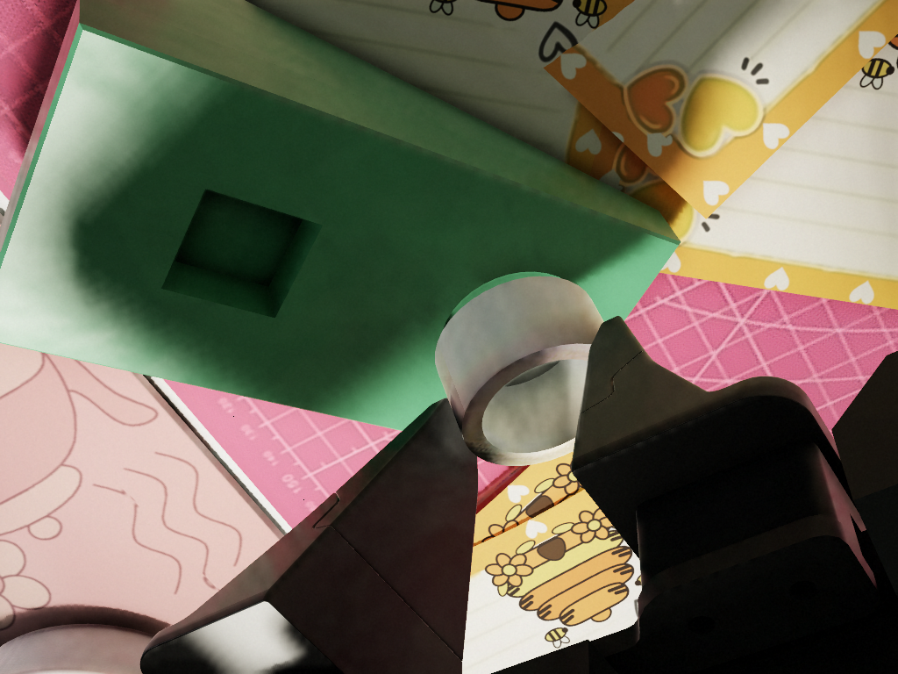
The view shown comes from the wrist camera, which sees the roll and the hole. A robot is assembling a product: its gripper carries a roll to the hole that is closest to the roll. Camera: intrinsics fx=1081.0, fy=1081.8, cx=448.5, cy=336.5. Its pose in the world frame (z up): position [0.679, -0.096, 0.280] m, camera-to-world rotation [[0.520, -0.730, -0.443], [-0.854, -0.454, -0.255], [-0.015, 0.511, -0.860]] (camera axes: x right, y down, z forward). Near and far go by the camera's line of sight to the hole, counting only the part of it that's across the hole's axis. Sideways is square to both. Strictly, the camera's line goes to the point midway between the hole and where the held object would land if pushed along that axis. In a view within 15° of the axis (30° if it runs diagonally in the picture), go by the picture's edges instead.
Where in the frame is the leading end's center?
(516, 340)

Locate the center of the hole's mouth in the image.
(514, 333)

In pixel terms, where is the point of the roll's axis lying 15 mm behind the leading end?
(541, 393)

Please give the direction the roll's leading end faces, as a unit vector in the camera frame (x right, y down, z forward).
[-0.28, -0.69, 0.66]

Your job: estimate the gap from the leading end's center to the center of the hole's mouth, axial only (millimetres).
22.6 mm

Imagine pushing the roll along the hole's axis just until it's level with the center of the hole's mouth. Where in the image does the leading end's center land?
(486, 275)

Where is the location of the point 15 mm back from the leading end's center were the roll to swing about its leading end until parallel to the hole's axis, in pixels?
(538, 388)

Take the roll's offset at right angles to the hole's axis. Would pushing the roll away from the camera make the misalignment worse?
No

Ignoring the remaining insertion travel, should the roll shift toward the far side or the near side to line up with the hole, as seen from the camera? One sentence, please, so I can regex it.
It should shift toward the far side.

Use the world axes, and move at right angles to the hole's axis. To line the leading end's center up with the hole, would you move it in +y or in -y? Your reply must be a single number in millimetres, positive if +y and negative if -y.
-14.8

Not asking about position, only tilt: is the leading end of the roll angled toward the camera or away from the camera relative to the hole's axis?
Toward

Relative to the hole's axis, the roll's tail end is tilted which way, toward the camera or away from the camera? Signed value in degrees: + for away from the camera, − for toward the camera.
7

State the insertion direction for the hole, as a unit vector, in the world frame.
[0.00, 0.30, -0.95]

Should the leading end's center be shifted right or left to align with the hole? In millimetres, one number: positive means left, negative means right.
-0.1

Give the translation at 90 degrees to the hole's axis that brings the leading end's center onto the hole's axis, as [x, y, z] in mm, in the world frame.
[-11.4, -14.8, -4.7]

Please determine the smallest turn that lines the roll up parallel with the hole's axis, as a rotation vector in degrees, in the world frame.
[-5, 4, 1]
